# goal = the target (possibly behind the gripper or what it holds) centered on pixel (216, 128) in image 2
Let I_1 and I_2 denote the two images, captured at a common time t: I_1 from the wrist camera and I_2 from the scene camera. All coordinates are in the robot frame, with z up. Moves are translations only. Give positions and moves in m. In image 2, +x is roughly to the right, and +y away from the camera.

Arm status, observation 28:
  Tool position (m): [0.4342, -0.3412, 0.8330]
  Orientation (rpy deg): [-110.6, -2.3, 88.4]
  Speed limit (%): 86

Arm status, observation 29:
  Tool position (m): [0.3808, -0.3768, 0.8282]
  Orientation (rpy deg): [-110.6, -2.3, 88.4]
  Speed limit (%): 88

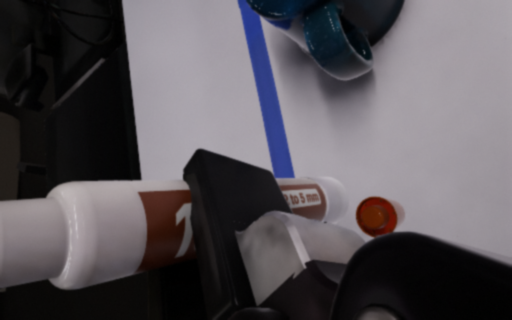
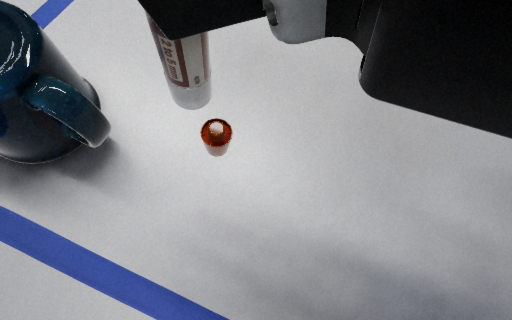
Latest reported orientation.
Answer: [-110.6, -2.3, 88.4]
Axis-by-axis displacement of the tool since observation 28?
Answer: [-0.0534, -0.0356, -0.0048]
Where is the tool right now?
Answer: [0.3808, -0.3768, 0.8282]
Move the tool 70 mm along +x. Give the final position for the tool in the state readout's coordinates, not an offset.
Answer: [0.4508, -0.3768, 0.8282]
